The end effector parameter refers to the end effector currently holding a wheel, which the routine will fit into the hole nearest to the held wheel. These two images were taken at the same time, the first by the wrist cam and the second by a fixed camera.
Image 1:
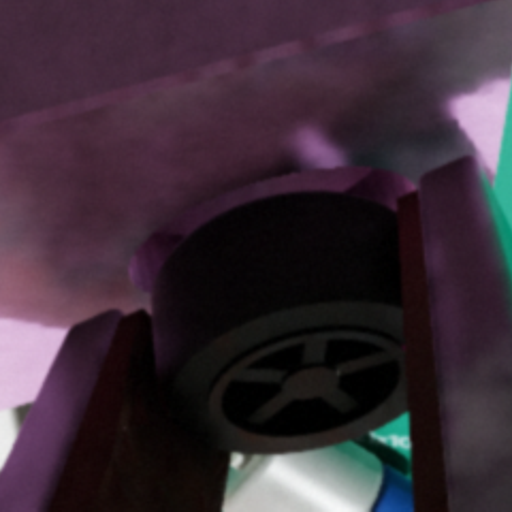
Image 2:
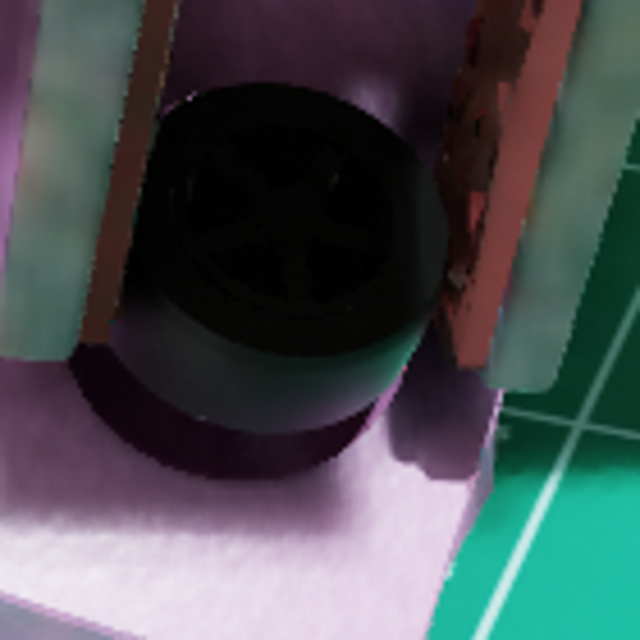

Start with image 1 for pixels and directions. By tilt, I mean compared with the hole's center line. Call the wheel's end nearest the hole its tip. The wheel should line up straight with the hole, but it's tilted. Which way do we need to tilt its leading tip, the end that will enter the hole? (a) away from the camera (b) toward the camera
b
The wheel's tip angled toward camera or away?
away
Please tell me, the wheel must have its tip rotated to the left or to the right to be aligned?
To the left.
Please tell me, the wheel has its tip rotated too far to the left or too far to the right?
Too far to the right.
